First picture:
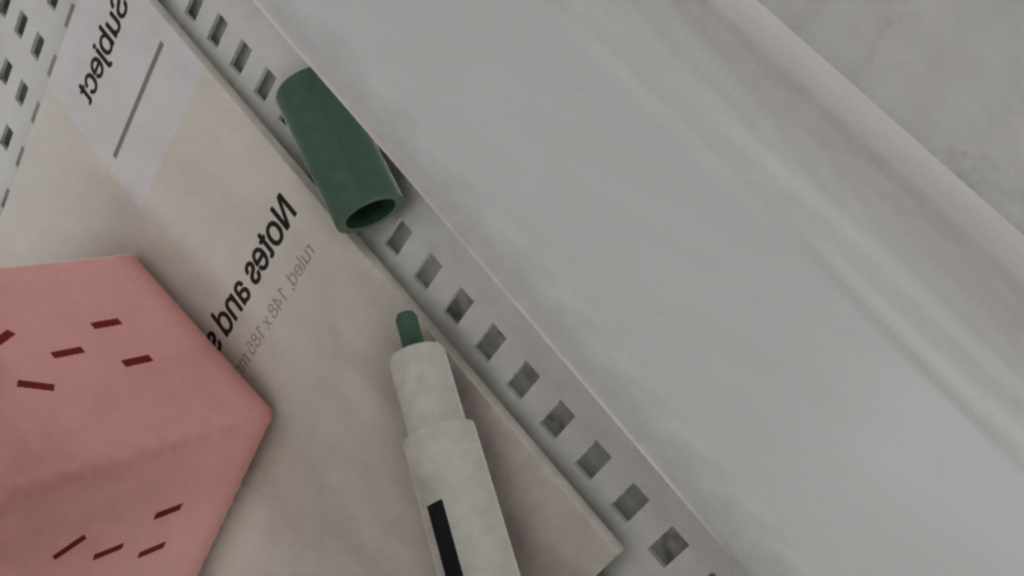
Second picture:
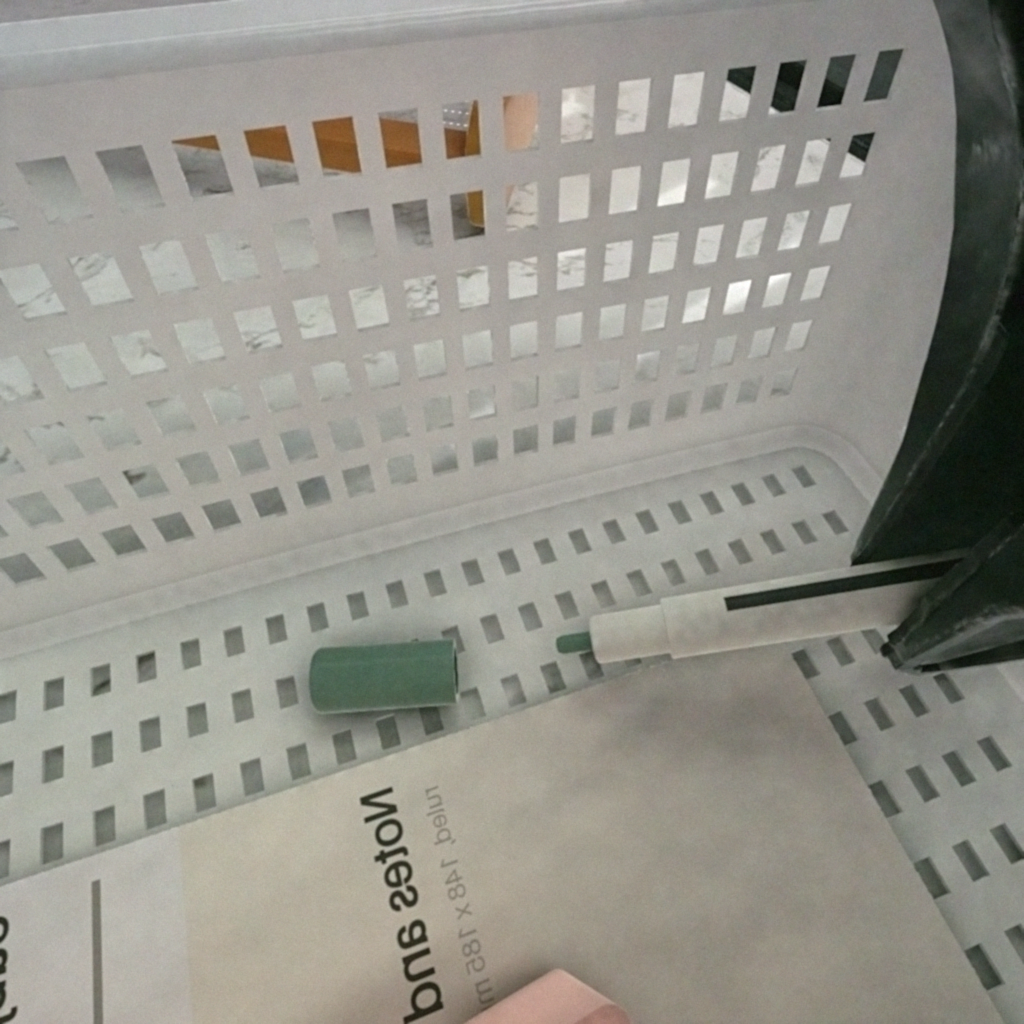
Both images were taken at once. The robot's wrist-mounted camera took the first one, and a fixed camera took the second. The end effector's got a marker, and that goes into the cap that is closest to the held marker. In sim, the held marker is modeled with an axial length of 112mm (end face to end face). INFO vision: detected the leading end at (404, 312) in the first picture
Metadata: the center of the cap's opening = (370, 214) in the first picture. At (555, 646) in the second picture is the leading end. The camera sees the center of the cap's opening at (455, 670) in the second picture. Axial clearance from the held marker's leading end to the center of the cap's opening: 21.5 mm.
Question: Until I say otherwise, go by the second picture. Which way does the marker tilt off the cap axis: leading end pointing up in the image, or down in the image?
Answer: Down
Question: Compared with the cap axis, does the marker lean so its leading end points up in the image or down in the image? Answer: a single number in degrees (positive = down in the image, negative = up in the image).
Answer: 5
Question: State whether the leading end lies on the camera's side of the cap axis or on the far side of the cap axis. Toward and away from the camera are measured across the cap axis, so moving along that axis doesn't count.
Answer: Camera's side
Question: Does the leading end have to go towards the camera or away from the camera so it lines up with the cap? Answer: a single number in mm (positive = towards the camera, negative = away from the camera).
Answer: -5
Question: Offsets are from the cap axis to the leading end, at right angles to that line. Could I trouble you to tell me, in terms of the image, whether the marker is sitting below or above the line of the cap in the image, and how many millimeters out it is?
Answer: Above, 4 mm
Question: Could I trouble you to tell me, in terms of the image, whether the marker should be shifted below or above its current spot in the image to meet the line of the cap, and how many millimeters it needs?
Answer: Below, 4 mm
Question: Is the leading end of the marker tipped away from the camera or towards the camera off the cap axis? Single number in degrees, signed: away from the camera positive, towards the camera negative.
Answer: 14
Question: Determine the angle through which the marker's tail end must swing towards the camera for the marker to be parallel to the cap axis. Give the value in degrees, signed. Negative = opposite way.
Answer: -14
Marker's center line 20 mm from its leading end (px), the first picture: (434, 416)
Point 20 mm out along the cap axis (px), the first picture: (416, 306)
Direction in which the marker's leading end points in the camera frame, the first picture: [-0.30, -0.86, 0.42]
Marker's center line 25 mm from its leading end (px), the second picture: (675, 627)
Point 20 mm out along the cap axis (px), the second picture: (548, 664)
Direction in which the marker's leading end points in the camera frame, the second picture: [-0.96, 0.19, 0.18]
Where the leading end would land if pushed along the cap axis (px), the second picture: (453, 653)
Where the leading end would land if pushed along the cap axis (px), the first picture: (354, 209)
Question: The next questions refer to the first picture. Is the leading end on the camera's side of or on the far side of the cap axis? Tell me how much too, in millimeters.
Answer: 6 mm to the camera's side
